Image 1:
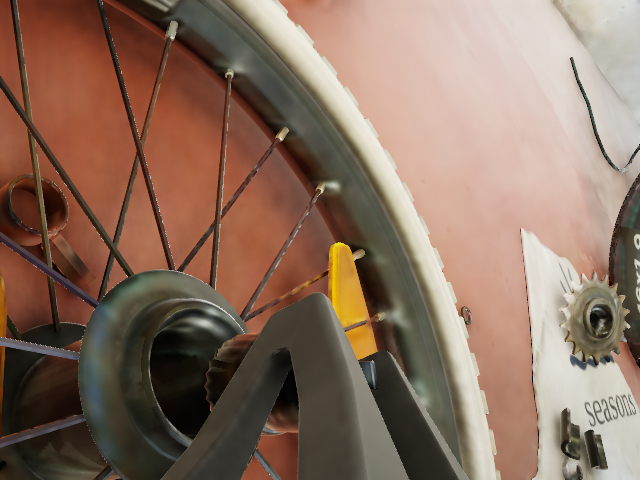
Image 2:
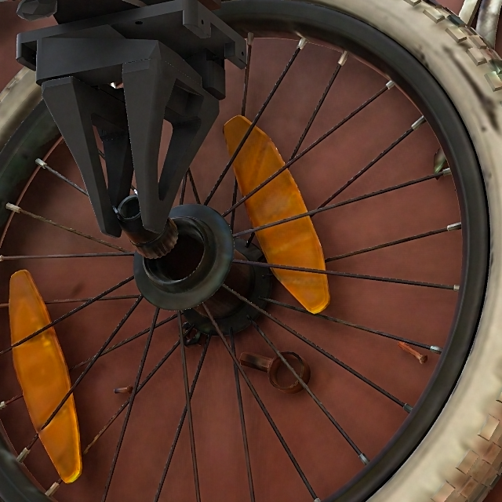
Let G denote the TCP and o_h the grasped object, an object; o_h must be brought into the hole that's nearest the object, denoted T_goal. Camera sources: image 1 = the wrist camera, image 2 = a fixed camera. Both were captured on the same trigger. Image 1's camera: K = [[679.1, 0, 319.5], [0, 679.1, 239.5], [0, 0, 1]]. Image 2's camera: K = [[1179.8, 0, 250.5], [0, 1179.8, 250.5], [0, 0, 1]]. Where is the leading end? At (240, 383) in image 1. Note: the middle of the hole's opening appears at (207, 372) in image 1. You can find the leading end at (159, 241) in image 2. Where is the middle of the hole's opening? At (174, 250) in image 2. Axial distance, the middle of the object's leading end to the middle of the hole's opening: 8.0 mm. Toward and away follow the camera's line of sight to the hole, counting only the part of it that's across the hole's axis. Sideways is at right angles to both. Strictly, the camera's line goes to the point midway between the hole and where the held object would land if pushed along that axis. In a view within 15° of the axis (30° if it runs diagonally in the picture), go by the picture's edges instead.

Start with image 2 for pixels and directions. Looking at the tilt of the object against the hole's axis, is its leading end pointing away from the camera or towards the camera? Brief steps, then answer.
If it were straight, the object would be seen about 36° from end-on
It's seen about 44° from end-on
Its rear end leans 44 - 36 = 8° away from the camera, so its leading end points towards the camera
Answer: towards
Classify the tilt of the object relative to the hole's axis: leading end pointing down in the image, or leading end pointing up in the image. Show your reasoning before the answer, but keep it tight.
Leading end at (159, 241)
30 mm back along its center line: (132, 208)
If it were straight, that would be at (130, 220)
The difference has a component of 10.9 px up in the image
At about 2.03 px/mm, that's 10.9 / 2.03 = 5.4 mm
Its rear end leans asin(5.4 / 30) = 10° that way, so its leading end points down in the image
Answer: down
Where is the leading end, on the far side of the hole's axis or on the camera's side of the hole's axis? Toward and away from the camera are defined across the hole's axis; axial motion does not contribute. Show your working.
Image 2: leading end at (159, 241), hole at (174, 250)
Image 1: leading end at (240, 383), hole at (207, 372)
Let g be the gap along the axis, d the offset away from image 2's camera, and s the offset downward in image 2
s ≈ 0.7 mm
In image 2 it looks 9.0 mm out along the axis: 0.57 g + 0.82 d = 9.0
In image 1 it looks 5.1 mm across the axis (down is positive): 0.98 d - 0.18 s = 5.1
Solving: g = 8.1 mm, d = 5.3 mm
Answer: far side
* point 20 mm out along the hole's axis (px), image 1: (265, 353)
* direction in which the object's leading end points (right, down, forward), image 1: [-0.71, 0.16, 0.69]
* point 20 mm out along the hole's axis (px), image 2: (155, 237)
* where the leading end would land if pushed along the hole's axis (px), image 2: (166, 246)
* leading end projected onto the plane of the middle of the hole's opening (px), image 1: (218, 390)
